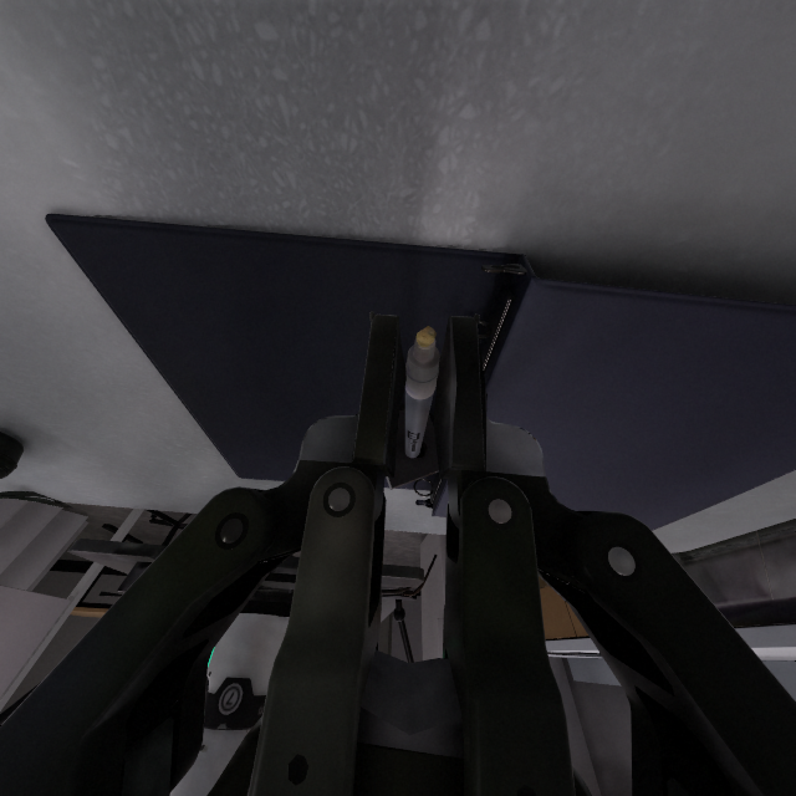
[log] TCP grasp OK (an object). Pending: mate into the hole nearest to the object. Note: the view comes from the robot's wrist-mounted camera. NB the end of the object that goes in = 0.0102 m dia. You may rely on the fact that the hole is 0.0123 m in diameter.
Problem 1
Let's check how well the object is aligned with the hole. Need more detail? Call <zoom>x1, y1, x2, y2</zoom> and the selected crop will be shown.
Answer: <zoom>360, 370, 490, 500</zoom>
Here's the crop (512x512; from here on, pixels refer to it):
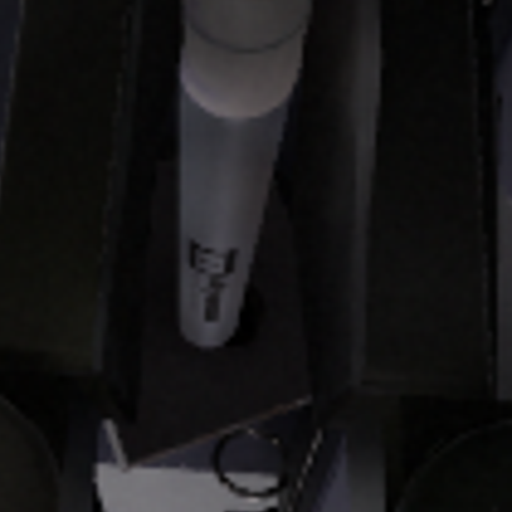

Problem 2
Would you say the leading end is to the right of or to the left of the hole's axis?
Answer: left

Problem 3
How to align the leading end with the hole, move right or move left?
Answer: right

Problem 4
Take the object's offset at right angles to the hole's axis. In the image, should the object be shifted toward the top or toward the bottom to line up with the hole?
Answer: Toward the top

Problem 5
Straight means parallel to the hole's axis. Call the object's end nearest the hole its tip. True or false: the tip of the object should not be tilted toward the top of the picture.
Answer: False

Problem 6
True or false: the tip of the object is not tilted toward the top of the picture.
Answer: True

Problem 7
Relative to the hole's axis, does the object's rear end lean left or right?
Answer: left
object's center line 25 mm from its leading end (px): (212, 283)
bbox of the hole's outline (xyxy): [198, 277, 266, 345]
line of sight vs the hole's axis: 14 degrees

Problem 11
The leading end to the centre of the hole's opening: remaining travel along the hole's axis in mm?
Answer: Hard to tell from nearly end-on: about 0 to 13 mm. A side view would settle it.
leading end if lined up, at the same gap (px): (233, 309)
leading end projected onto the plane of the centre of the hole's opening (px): (206, 320)
